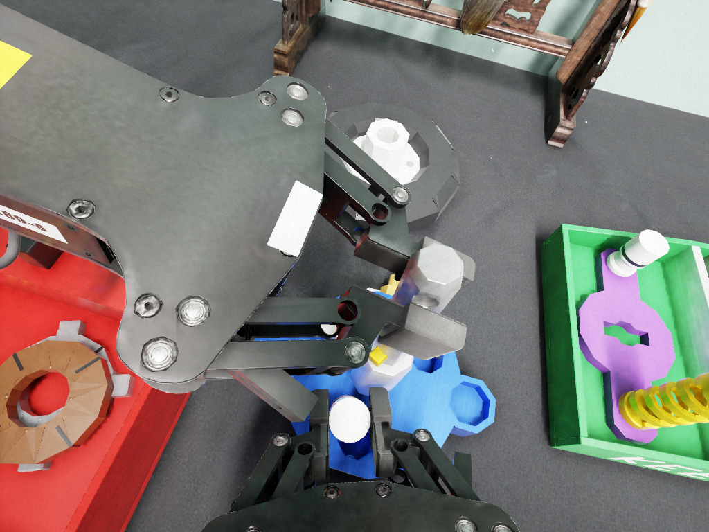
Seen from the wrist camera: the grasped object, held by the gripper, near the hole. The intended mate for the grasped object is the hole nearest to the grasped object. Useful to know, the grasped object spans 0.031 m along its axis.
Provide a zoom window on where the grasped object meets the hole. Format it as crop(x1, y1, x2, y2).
crop(280, 340, 430, 490)
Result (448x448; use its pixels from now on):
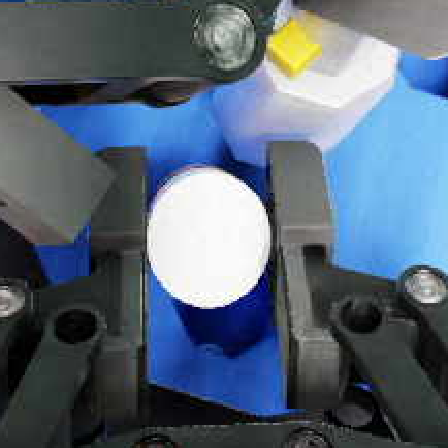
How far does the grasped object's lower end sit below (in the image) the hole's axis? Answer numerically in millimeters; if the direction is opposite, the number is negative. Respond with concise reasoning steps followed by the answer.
Leading end at (199, 221), hole at (231, 293)
Gap along the axis ≈ 5.8 mm
Pushed straight in, it lands at (197, 225)
Its miss has a component of 67.9 px up in the image
Scale that way ≈ 6.35 px/mm
Offset = 67.9 / 6.35 = 10.7 mm
Answer: -10.7
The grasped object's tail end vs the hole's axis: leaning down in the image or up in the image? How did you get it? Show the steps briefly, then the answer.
Leading end at (199, 221)
30 mm back along its center line: (208, 238)
If it were straight, that would be at (214, 195)
The difference has a component of 42.7 px down in the image
At about 7.4 px/mm, that's 42.7 / 7.4 = 5.8 mm
Its tail end leans asin(5.8 / 30) = 11° that way, so its leading end points up in the image
Answer: down
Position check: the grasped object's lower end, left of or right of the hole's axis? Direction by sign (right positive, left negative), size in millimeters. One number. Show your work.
Leading end at (199, 221), hole at (231, 293)
Gap along the axis ≈ 5.8 mm
Pushed straight in, it lands at (197, 225)
Its miss has a component of 33.7 px left
Scale that way ≈ 5.83 px/mm
Offset = 33.7 / 5.83 = 5.8 mm
Answer: -5.8
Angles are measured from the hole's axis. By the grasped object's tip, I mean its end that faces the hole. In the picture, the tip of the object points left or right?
right
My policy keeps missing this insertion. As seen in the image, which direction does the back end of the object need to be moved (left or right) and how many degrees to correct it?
Right, 2 degrees
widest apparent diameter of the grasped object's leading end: 115 px
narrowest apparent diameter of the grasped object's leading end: 106 px
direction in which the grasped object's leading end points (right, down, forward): [-0.06, 0.29, 0.96]
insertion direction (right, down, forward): [-0.09, 0.47, 0.88]
